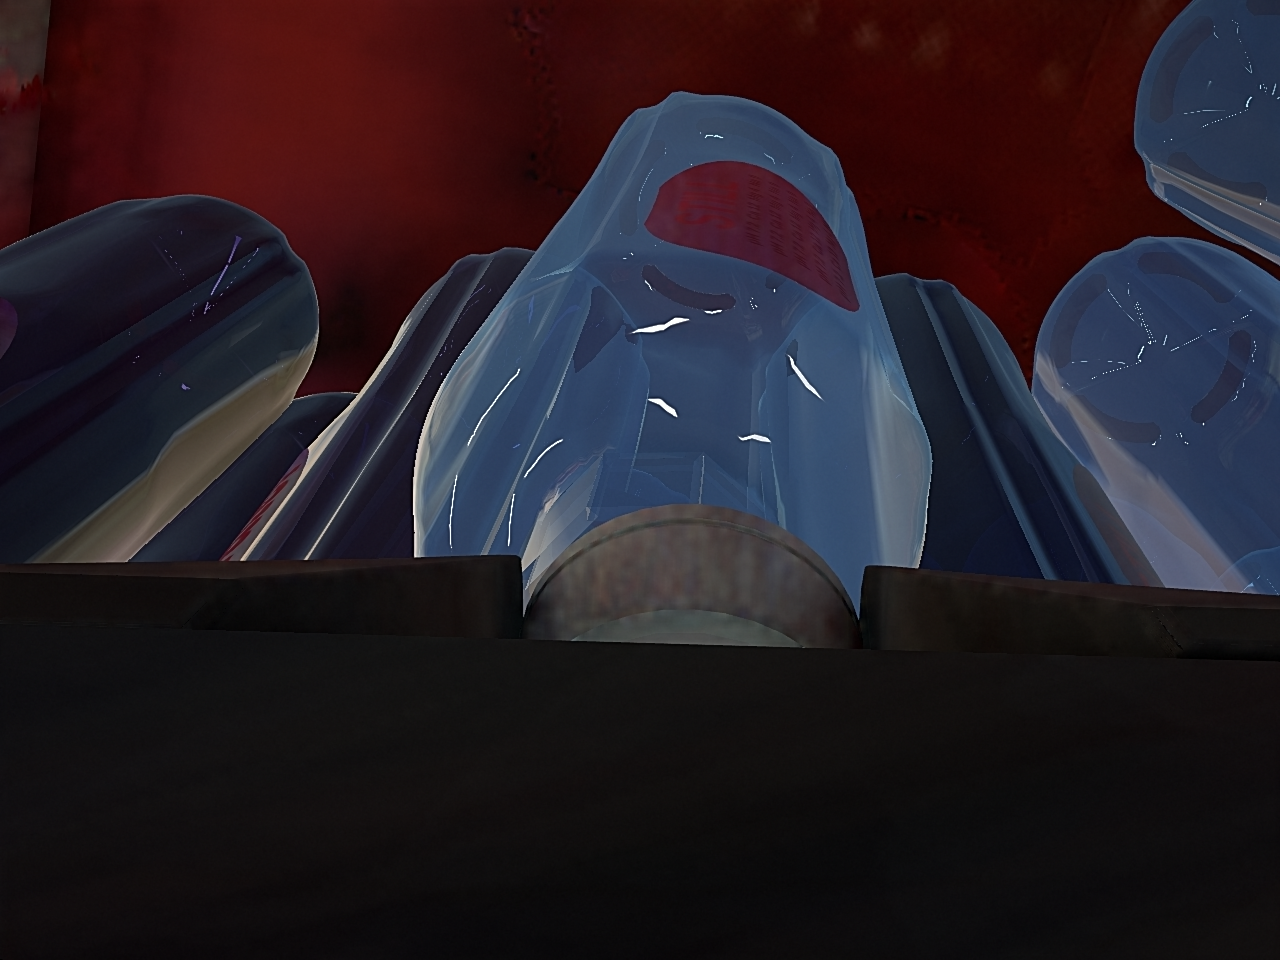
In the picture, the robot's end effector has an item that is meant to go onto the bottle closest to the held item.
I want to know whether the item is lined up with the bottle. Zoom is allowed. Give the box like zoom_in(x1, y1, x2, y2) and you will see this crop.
zoom_in(530, 310, 1080, 860)
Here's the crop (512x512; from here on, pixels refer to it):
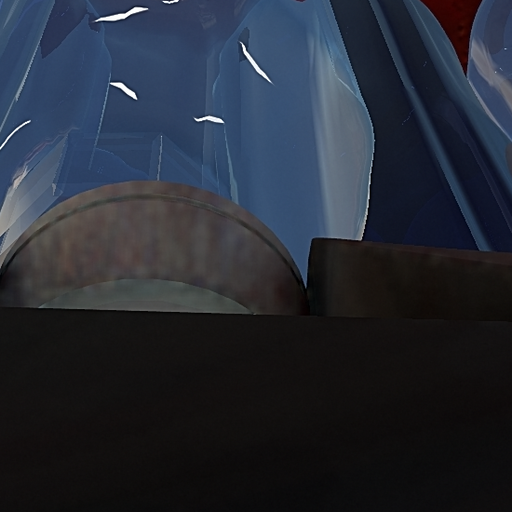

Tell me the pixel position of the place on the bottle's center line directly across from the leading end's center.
[108, 308]

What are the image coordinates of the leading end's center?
[149, 324]

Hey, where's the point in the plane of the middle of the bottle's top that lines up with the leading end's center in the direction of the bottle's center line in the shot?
[150, 314]

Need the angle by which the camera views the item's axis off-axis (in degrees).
30°

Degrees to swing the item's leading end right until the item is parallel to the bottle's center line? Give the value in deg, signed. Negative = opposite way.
1

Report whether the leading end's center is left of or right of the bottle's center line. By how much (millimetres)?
right, 4.3 mm

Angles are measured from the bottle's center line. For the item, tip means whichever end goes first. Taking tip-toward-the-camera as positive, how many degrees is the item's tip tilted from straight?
3 degrees

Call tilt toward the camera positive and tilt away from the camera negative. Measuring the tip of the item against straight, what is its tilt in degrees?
+3°

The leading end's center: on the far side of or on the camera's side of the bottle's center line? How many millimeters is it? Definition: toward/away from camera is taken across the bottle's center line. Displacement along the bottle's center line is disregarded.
far side, 1.2 mm

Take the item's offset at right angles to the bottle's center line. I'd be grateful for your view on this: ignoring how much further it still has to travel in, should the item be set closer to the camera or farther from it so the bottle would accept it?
closer

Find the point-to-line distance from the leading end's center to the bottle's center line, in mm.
4.5 mm
